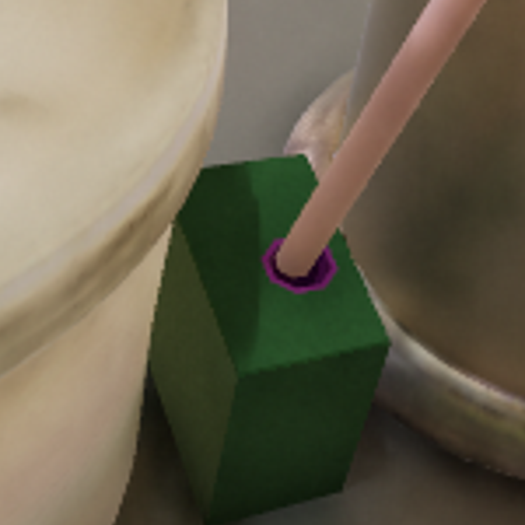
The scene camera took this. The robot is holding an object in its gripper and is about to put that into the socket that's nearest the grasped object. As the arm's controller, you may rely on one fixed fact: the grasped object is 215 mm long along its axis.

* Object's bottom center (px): [293, 262]
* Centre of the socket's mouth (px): [299, 263]
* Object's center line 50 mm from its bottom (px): [413, 71]
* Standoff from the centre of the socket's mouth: 2 mm
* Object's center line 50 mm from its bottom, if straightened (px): [352, 11]
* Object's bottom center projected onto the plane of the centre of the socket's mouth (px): [291, 268]
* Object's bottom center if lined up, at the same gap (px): [301, 257]

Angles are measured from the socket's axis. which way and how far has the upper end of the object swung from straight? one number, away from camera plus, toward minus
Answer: -7.8°

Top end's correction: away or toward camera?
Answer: away

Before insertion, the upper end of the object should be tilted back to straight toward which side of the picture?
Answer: Left

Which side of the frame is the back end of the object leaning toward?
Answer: Right
